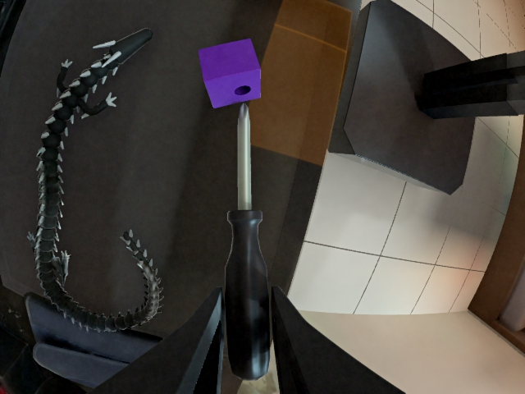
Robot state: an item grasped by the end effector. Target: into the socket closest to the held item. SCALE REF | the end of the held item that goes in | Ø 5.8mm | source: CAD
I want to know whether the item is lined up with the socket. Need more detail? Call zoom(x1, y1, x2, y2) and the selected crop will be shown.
zoom(200, 60, 300, 160)
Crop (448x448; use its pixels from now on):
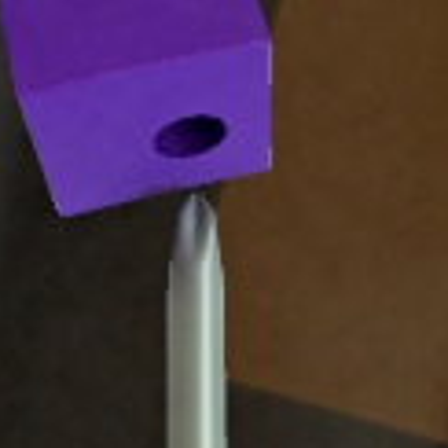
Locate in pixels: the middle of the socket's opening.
(189, 137)
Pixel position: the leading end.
(196, 196)
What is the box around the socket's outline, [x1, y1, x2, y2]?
[152, 115, 226, 158]
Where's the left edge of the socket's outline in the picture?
(153, 147)
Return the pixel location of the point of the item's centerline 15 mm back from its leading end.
(196, 319)
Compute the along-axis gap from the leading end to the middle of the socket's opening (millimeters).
2.2
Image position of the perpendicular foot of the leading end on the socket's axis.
(194, 154)
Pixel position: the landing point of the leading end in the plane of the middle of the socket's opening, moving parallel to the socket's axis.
(191, 179)
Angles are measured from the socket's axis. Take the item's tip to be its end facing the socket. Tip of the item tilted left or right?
Right
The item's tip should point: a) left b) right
a
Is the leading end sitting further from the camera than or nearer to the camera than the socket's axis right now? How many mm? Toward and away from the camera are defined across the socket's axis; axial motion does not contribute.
8.6 mm further
